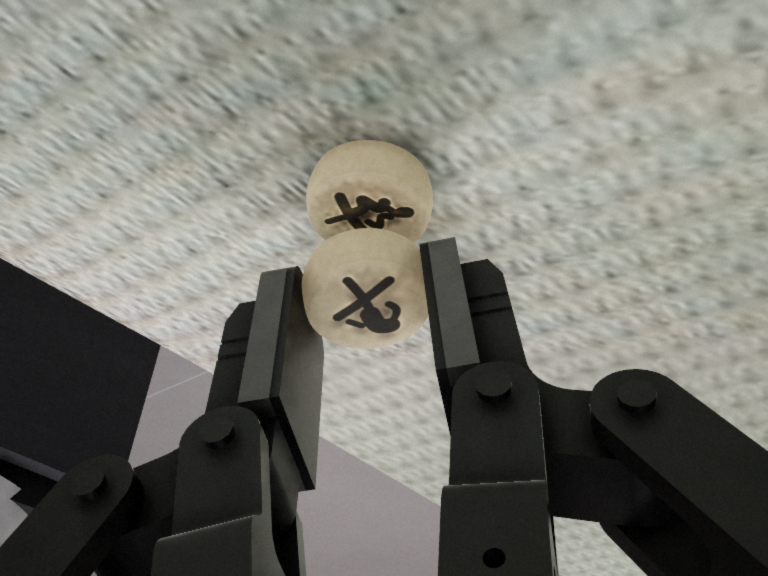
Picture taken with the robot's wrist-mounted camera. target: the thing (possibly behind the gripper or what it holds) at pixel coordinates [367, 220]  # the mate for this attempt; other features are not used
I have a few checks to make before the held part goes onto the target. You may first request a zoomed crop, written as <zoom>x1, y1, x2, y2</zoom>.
<zoom>230, 140, 470, 380</zoom>
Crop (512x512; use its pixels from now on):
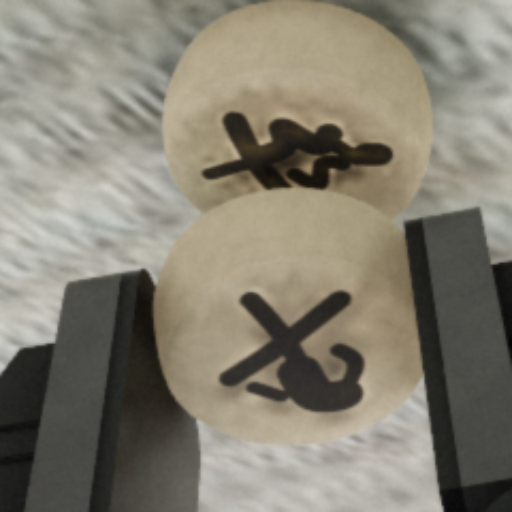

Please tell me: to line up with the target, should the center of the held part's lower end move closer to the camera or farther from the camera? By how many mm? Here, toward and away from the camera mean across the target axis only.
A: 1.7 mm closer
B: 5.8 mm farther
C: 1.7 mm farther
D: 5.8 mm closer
D

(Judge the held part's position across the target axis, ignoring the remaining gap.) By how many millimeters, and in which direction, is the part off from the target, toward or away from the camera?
5.8 mm away from the camera

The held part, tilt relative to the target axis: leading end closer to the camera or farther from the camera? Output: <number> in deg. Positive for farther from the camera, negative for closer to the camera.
8

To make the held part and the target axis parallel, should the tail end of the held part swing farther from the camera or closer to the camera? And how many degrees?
8° farther

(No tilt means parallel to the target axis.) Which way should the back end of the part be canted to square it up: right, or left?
It should be canted left.

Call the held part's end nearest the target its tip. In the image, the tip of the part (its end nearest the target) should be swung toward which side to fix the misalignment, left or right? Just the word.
right

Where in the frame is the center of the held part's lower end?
(290, 278)

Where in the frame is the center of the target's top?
(293, 170)

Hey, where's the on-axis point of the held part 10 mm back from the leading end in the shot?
(295, 358)

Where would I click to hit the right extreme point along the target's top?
(422, 185)

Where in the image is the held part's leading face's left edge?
(159, 274)

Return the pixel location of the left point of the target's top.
(163, 156)

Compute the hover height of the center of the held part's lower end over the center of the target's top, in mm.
8.0

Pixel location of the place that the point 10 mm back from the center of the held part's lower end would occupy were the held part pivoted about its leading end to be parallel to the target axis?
(280, 367)

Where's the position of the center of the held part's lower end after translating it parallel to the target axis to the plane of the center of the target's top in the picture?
(297, 212)
